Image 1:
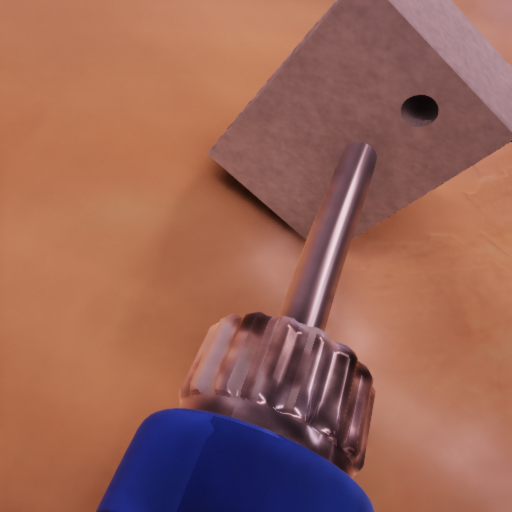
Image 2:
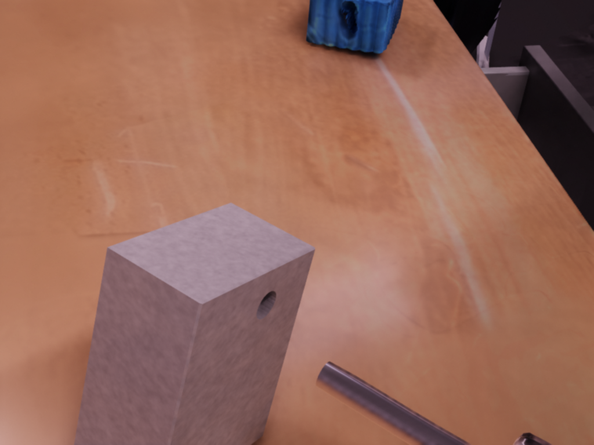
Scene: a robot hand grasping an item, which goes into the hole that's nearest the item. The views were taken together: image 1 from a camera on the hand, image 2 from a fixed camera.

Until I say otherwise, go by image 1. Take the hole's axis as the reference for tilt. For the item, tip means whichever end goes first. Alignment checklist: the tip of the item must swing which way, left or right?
right
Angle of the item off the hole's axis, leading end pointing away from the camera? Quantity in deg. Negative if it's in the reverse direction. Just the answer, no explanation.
-4
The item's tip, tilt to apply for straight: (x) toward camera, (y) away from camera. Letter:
y
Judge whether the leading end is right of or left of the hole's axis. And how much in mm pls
9.4 mm left
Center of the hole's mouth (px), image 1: (419, 111)
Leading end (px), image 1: (359, 156)
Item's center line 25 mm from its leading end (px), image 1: (333, 235)
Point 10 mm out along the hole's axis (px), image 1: (412, 130)
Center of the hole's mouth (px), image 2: (266, 305)
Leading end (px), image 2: (323, 373)
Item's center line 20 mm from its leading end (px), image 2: (387, 410)
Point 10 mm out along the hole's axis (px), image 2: (293, 321)
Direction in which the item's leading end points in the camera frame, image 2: [-0.84, -0.43, 0.34]
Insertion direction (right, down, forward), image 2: [-0.80, -0.42, 0.43]
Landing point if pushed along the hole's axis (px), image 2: (246, 327)
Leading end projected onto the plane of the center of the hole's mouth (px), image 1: (384, 100)
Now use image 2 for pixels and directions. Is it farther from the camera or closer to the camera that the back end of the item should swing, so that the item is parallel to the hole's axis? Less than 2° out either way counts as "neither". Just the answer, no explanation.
Closer
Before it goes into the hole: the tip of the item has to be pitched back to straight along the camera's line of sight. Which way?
Away from the lens
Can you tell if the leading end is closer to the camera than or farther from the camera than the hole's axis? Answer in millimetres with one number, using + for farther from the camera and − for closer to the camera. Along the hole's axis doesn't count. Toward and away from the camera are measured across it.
-4.2
